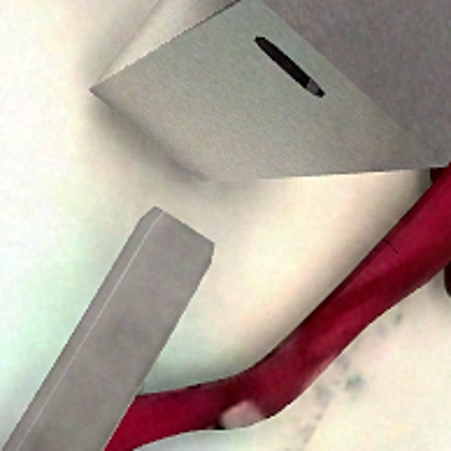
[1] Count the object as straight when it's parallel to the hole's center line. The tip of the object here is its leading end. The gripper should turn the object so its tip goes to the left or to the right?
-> So the tip goes to the right.

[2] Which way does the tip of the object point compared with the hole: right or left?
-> Left
